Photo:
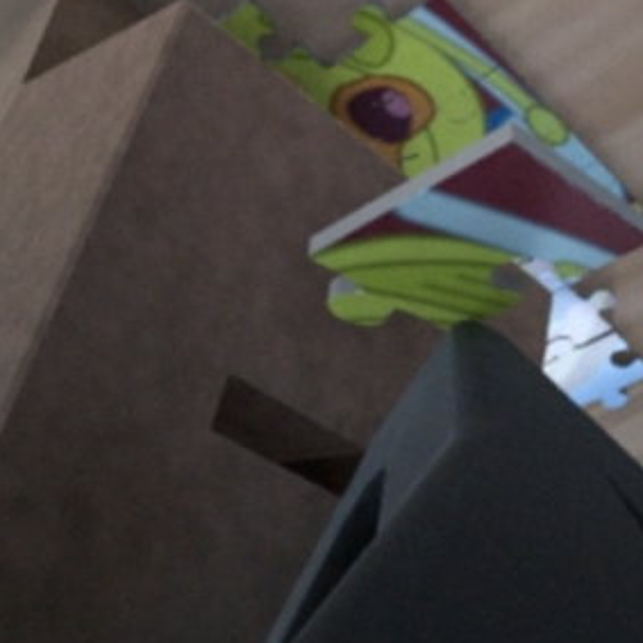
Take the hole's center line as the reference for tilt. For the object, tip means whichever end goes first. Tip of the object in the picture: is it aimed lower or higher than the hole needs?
lower
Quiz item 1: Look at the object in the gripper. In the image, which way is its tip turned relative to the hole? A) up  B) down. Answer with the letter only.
B
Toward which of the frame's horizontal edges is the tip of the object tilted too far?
Toward the bottom edge
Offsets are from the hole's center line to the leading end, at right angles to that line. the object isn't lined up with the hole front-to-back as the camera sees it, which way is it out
forward, toward the camera
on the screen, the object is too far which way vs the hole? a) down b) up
b
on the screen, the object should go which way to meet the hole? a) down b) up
a
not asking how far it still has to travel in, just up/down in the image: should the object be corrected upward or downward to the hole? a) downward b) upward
a
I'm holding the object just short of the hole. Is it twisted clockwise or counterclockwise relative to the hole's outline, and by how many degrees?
Counterclockwise, 3 degrees.
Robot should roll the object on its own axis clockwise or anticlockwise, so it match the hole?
clockwise
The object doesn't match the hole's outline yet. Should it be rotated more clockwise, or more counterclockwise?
It should be rotated more clockwise.
